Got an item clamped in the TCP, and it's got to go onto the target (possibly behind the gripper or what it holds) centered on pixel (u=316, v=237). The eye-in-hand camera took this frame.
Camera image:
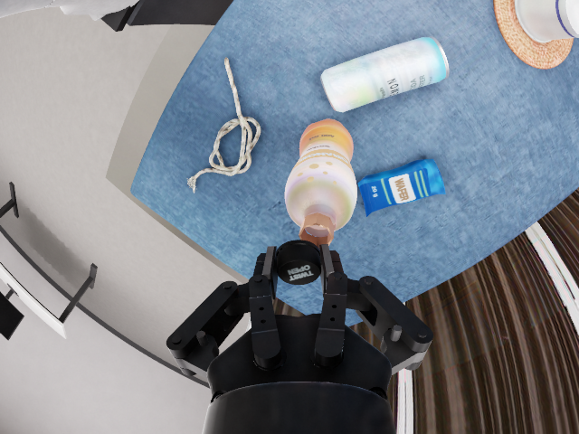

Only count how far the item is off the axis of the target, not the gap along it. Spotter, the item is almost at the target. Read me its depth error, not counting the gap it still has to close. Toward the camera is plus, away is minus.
-3.7 mm
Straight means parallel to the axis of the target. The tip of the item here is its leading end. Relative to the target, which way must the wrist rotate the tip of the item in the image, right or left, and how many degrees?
Right, 11 degrees
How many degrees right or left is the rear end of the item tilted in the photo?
11° right.
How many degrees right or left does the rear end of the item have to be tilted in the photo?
11° left.
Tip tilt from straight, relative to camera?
4° toward the camera.
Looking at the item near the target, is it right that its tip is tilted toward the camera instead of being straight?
Yes
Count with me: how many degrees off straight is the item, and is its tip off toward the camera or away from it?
4 degrees, toward the camera.
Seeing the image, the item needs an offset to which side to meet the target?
The right
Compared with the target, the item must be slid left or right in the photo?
Right
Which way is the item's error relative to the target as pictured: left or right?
Left
